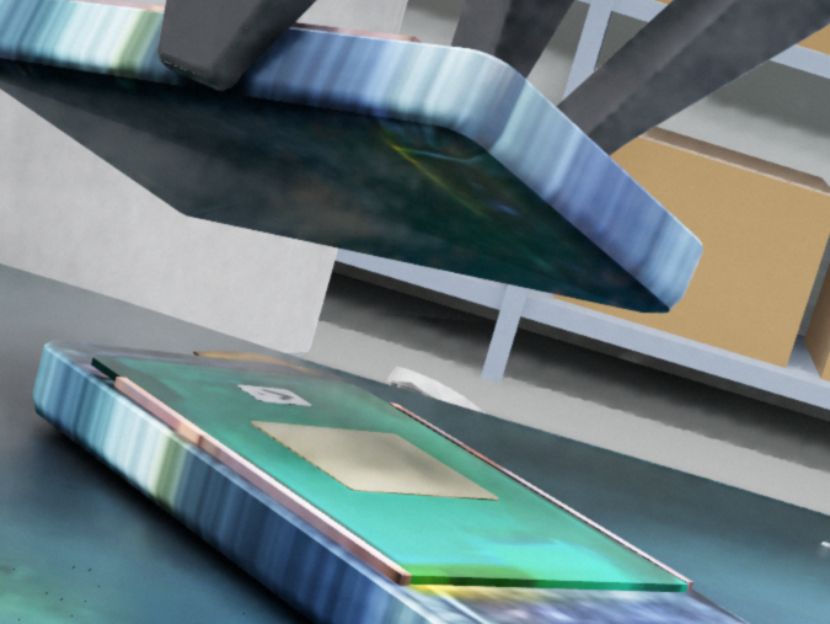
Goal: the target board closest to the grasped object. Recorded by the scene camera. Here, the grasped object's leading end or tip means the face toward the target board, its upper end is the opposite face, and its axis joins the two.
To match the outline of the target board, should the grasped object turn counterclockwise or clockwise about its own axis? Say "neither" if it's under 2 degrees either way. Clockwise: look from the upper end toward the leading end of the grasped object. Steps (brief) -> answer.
Across its leading end, its midline runs from [173, 94] to [406, 268]
Matched to the target board, that would run from [163, 93] to [416, 270]
So it's rolled about 5° counterclockwise
So: Clockwise
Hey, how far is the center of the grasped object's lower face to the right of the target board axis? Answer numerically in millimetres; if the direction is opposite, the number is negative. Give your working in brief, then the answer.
Leading end at [297, 187], target board at [376, 462]
Gap along the axis ≈ 31.8 mm
Pushed straight on, it lands at [242, 390]
Its miss has a component of 148.5 px left
Scale that way ≈ 6.9 px/mm
Offset = 148.5 / 6.9 = 21.5 mm
So: -21.5
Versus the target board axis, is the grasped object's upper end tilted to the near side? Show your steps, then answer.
If it were straight, the grasped object would be seen about 82° from end-on
It's seen about 103° from end-on
Its upper end leans 103 - 82 = 21° to the far side, so its leading end points to the near side
So: No
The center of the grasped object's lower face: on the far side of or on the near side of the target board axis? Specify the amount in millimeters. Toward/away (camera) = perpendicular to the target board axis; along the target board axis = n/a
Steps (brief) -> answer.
Leading end at [297, 187], target board at [376, 462]
Gap along the axis ≈ 31.8 mm
Pushed straight on, it lands at [242, 390]
Its miss has a component of 33.8 px to the far side
Scale that way ≈ 1.64 px/mm
Offset = 33.8 / 1.64 = 20.6 mm
So: 20.6 mm to the far side
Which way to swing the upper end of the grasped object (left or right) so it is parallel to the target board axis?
Left
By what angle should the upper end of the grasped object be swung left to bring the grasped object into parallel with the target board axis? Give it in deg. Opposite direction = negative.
9
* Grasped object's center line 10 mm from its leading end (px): [325, 128]
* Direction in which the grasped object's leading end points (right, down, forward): [-0.39, 0.90, -0.18]
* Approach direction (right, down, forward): [-0.29, 0.93, 0.21]
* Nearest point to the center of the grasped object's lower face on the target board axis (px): [437, 249]
